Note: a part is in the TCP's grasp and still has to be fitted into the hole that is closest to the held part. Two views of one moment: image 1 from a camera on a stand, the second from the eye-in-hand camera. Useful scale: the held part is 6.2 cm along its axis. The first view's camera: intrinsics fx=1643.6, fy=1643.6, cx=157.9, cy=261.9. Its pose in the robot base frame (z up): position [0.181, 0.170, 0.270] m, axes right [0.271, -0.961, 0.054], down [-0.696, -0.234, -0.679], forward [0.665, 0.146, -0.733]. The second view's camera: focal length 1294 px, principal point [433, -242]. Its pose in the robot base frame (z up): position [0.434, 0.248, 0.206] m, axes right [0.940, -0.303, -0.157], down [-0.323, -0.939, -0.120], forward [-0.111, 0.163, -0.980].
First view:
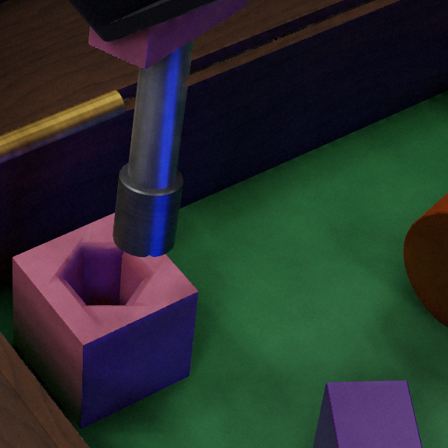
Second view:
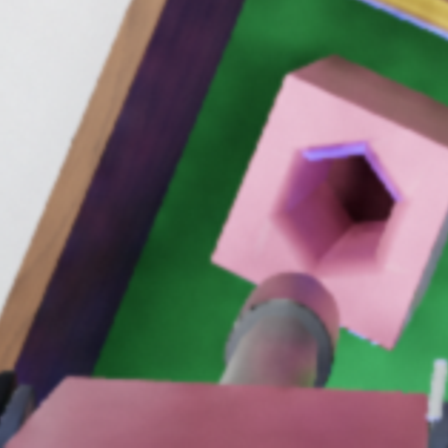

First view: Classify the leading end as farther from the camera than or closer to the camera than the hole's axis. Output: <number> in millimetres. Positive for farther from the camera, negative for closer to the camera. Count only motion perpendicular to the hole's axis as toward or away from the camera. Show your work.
The first view: leading end at [143, 239], hole at [105, 273]
The second view: leading end at [290, 323], hole at [338, 210]
Let g be the gap along the axis, d the offset away from the first view's camera, and s the offset to the right in the first view
s ≈ 6.8 mm
In the first view it looks 6.5 mm out along the axis: 0.67 g + 0.74 d - 0.01 s = 6.5
In the second view it looks 12.1 mm out along the axis: 0.31 g - 0.93 d + 0.19 s = 12.1
Solving: g = 16.5 mm, d = -6.1 mm
Answer: -6.1
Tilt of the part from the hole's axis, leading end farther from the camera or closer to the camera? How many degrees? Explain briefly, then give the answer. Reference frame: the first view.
If it were straight, the part would be seen about 44° from end-on
It's seen about 54° from end-on
Its tail end leans 54 - 44 = 10° farther from the camera, so its leading end points closer to the camera
Answer: Closer, 10°
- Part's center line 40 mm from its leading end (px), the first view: [167, 46]
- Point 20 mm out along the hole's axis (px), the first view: [108, 199]
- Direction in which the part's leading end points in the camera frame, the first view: [-0.10, 0.80, 0.60]
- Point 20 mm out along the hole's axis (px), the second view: [297, 249]
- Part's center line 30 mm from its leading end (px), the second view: [261, 405]
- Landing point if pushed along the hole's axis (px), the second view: [324, 283]
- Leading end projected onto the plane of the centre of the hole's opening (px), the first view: [139, 300]
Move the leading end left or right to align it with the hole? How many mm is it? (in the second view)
Right, 1.6 mm
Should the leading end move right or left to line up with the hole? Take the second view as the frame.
Right
